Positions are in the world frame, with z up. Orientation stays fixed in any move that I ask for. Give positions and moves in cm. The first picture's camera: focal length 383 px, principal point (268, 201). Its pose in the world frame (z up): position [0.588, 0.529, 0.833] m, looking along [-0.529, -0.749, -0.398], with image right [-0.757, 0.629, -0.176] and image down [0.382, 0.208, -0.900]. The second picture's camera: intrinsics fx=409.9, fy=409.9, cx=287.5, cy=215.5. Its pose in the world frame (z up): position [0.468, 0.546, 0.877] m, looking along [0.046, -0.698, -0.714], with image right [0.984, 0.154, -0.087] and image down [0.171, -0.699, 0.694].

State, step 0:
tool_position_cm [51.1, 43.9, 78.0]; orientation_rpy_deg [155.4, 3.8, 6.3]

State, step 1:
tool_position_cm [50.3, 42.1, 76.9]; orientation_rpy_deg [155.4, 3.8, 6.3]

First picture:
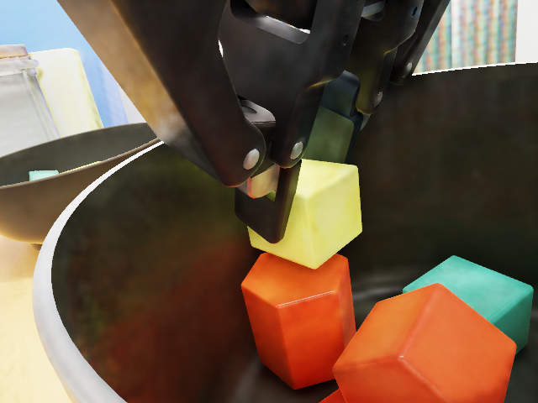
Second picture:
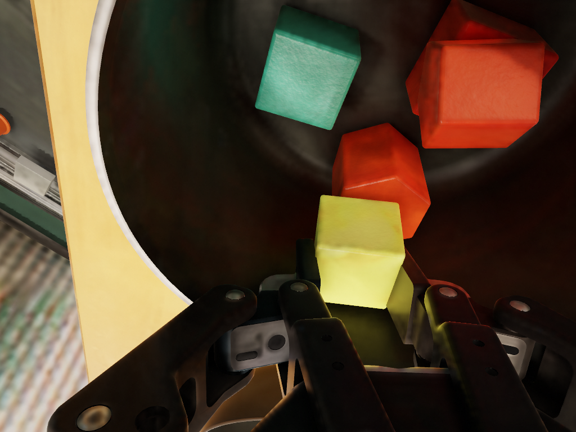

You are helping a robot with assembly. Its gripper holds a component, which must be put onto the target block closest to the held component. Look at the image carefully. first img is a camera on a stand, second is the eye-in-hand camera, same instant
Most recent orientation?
[155.4, 3.8, 6.3]
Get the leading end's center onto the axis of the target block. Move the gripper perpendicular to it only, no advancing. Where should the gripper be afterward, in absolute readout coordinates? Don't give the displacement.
[51.4, 42.4, 76.9]
